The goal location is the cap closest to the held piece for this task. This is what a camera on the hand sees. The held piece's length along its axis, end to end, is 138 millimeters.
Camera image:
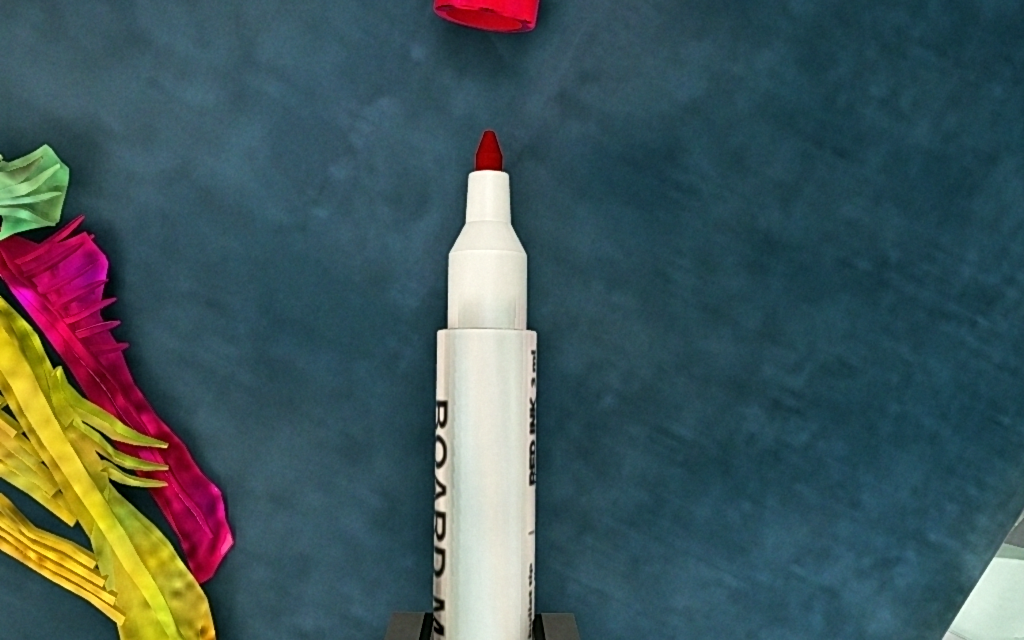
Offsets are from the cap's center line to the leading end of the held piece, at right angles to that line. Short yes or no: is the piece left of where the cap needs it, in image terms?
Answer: No
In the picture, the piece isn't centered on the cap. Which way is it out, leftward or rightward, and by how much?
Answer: Rightward, 3.6 mm
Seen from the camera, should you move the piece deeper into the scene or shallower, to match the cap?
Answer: Deeper
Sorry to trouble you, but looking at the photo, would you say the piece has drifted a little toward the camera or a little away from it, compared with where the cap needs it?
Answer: toward
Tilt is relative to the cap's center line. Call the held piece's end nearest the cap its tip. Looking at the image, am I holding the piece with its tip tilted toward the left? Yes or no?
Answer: Yes
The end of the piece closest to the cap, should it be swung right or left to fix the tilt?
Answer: It should be swung right.
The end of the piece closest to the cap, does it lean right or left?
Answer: It leans left.
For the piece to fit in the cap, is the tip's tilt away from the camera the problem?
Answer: Yes
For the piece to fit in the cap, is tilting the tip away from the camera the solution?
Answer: No
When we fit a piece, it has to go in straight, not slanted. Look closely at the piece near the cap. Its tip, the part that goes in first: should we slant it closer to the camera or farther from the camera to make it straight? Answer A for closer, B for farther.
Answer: A
